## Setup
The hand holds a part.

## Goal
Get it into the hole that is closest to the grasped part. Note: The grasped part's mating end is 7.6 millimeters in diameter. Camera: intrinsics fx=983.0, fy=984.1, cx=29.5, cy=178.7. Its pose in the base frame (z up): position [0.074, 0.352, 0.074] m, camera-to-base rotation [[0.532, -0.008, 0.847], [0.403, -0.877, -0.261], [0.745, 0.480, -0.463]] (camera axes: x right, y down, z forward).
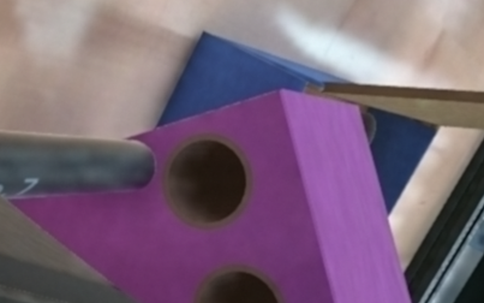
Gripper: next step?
Move the part 2.4 mm toward the bottom of the picture and 3.3 mm to the near side. Then push it straight in.

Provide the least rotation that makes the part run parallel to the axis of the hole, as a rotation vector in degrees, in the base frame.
[0, -1, 1]

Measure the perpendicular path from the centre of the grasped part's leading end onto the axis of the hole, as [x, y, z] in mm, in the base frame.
[0.0, -0.5, 4.1]

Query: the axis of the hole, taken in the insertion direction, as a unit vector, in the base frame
[1.00, 0.00, 0.00]

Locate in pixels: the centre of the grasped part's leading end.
[138, 166]

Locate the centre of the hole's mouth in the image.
[206, 181]

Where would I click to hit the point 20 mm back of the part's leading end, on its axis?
[72, 165]

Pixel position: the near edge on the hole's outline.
[246, 181]

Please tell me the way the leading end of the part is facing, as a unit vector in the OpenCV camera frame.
[0.51, -0.01, 0.86]

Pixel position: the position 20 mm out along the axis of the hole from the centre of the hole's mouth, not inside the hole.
[151, 182]

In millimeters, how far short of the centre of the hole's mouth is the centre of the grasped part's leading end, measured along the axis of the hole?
17.4 mm

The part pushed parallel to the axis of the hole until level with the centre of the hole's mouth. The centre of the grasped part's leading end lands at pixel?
[186, 166]

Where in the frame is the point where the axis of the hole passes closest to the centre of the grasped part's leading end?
[159, 182]
